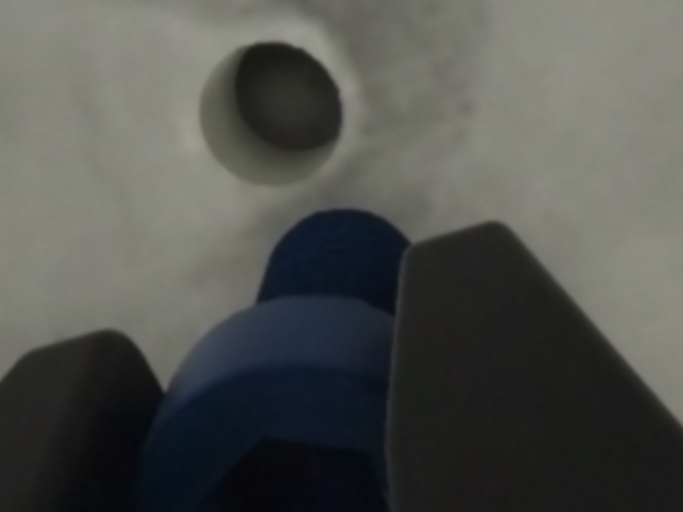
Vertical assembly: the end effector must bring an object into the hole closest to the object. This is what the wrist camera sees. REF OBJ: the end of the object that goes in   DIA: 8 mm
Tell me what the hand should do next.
Swing the object's back end 2 deg to the left and 5 deg toward the top of the picture, pivoting on its leading end. Shift the object 6.6 mm to the left and 5.9 mm toward the top of the picture. Then push it straight in.
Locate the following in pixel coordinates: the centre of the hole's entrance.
[270, 114]
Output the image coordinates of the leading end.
[344, 280]
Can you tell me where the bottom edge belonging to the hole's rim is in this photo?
[271, 184]
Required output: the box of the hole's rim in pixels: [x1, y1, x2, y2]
[200, 43, 341, 184]
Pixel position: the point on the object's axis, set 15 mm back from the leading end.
[324, 391]
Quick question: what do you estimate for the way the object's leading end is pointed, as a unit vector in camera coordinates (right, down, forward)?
[0.08, -0.32, 0.94]
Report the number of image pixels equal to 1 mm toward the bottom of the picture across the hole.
15.9
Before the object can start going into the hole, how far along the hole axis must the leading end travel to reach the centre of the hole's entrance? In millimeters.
Can't tell exactly from nearly end-on: about 10 to 22 mm. A look from the side would settle it.
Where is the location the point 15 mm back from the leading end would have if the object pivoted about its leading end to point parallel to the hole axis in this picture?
[311, 360]
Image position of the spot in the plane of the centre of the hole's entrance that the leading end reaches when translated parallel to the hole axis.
[374, 209]
